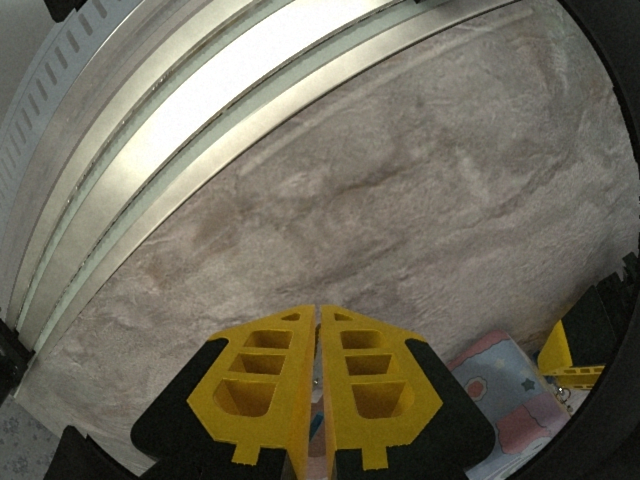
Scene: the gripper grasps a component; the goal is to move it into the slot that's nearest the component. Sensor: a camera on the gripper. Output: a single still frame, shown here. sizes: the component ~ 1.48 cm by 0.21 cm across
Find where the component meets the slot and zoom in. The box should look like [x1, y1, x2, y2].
[250, 290, 420, 460]
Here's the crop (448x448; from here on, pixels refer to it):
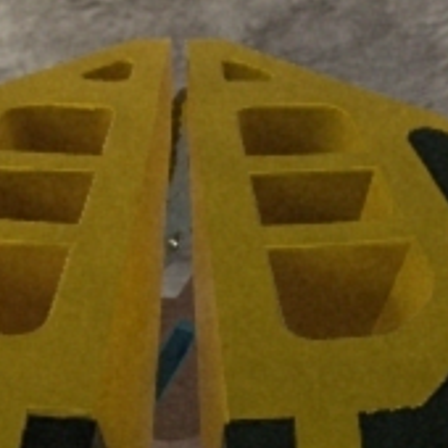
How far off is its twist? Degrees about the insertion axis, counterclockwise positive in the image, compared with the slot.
-6
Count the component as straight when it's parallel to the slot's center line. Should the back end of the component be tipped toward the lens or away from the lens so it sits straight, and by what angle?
Toward the lens, 14°
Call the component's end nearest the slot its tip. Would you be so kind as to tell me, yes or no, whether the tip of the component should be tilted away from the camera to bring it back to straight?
Yes
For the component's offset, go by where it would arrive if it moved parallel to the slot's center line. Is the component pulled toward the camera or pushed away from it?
pushed
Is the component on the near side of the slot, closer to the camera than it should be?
No
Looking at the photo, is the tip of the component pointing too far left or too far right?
It's pointing too far left.
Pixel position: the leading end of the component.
x=165, y=263
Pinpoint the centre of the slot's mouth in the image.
x=165, y=365
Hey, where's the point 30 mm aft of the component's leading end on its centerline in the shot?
x=185, y=98
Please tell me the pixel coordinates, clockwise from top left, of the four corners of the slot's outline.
x=176, y=326, x=196, y=334, x=154, y=406, x=133, y=397
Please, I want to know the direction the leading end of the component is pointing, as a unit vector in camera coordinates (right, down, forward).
[-0.10, 0.98, 0.18]
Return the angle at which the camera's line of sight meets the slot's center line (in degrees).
27 deg
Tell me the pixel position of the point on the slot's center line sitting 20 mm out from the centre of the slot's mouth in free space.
x=162, y=309
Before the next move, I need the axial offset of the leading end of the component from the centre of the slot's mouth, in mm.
25 mm
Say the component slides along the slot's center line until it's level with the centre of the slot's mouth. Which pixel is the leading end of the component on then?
x=168, y=338
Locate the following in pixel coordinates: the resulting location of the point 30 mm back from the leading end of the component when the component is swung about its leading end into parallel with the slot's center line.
x=161, y=130
